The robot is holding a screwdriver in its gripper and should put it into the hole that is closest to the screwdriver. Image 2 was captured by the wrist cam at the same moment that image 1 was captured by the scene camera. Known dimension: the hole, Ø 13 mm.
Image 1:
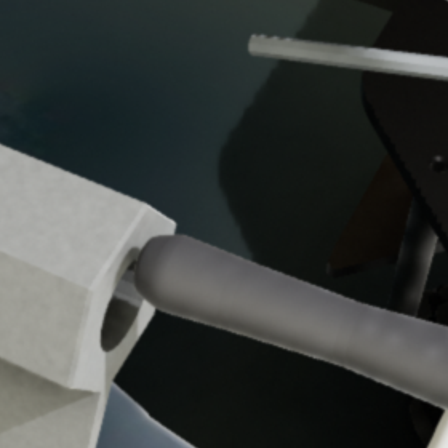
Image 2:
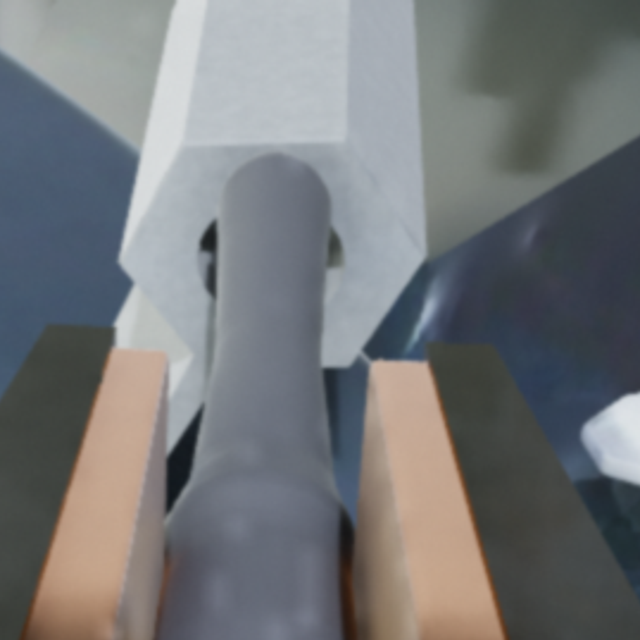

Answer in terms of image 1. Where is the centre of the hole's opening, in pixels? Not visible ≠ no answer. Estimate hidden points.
x=126, y=303
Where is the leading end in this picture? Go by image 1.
x=139, y=261
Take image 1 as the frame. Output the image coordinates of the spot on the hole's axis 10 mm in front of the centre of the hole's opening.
x=198, y=334
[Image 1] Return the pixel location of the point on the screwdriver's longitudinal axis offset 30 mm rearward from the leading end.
x=379, y=344
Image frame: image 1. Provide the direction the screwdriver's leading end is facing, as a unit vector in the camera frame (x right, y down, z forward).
[-0.89, -0.32, 0.32]
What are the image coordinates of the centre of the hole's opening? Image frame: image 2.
x=270, y=262
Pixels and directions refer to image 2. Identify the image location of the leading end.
x=275, y=184
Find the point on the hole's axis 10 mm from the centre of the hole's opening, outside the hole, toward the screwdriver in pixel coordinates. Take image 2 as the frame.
x=265, y=329
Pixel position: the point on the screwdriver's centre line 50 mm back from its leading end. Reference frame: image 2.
x=257, y=577
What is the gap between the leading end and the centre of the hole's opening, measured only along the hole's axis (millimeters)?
1.7 mm
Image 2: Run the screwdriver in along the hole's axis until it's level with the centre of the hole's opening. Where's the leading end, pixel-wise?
x=276, y=173
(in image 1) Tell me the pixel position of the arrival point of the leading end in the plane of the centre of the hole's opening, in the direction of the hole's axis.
x=126, y=256
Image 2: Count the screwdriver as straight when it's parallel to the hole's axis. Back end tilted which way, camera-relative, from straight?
Toward the camera.
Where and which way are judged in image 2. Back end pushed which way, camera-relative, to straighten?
Away from the camera.
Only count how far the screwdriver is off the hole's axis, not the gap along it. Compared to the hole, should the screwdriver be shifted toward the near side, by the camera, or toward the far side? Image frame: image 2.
Toward the far side, 8.9 mm.
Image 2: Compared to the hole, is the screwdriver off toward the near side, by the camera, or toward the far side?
Toward the near side, 8.9 mm.
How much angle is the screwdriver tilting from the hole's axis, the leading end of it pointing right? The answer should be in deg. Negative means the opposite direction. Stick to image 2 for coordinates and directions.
-1.0
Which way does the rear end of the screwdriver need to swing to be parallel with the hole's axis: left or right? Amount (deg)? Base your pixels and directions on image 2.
left, 1.0°
